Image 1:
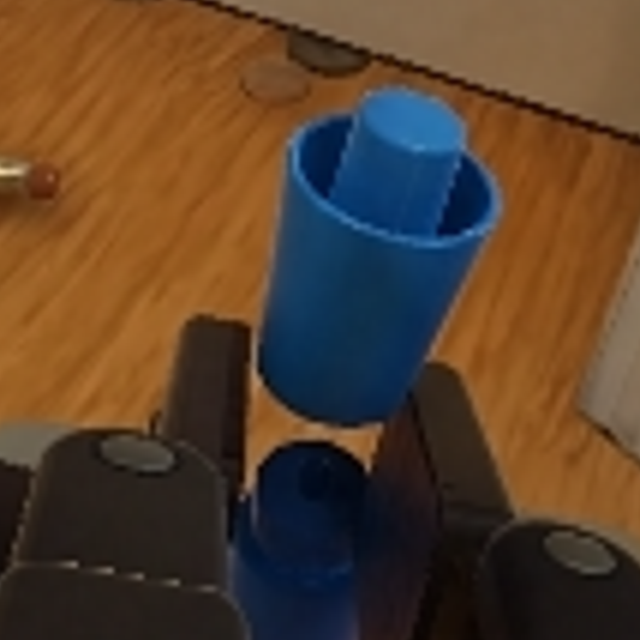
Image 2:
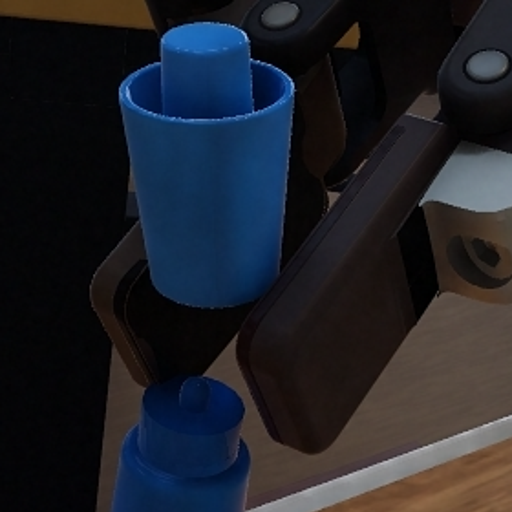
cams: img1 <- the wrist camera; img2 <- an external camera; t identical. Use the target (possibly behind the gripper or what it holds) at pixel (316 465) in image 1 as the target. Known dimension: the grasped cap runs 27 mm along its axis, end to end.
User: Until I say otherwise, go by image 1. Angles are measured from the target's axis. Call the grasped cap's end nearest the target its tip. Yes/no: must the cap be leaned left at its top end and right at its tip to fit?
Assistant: yes
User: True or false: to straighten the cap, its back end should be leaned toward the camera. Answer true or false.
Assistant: true
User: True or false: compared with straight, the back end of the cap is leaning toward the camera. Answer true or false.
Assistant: false
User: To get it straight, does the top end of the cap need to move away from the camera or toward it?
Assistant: Toward
